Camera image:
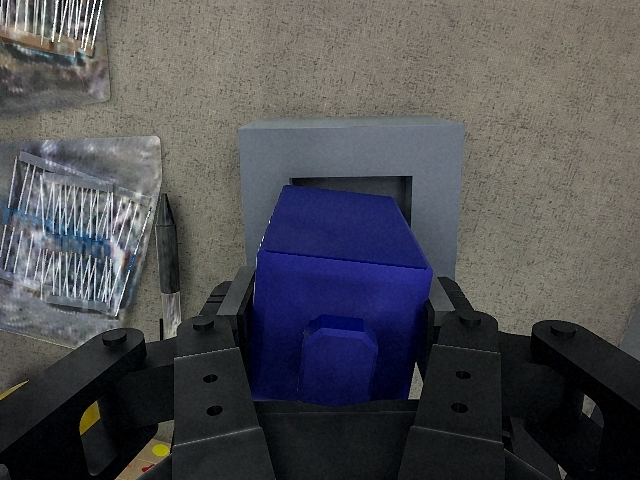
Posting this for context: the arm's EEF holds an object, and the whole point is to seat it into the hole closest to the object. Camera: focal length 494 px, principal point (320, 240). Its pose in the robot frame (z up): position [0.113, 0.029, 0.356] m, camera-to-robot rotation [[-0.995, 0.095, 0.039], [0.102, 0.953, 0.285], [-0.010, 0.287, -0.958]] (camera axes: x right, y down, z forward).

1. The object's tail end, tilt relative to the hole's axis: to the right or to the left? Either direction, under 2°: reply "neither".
neither
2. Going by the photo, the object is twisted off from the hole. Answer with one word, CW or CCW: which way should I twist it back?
CCW
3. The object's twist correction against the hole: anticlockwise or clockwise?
The twist correction is anticlockwise.
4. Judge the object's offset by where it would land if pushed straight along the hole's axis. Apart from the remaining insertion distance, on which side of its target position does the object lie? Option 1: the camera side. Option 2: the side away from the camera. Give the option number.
2
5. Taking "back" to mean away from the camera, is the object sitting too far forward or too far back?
too far back
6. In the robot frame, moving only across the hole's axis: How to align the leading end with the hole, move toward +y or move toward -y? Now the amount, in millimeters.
1.5 mm -y
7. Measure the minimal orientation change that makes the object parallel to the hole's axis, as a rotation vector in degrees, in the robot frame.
[2, 0, 0]
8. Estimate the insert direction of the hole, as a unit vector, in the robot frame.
[0.00, 0.00, -1.00]
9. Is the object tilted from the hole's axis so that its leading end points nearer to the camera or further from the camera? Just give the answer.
nearer
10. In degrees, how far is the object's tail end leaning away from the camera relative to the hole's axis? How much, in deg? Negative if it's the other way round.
2
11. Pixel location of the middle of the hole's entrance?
(350, 235)
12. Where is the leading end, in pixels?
(332, 242)
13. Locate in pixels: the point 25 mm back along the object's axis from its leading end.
(332, 265)
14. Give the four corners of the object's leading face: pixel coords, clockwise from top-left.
(283, 183), (394, 196), (377, 297), (273, 286)
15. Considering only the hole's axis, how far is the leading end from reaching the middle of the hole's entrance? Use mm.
2.4 mm
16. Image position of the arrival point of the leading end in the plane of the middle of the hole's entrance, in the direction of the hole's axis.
(332, 241)
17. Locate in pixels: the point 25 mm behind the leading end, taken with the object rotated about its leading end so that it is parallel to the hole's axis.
(333, 263)
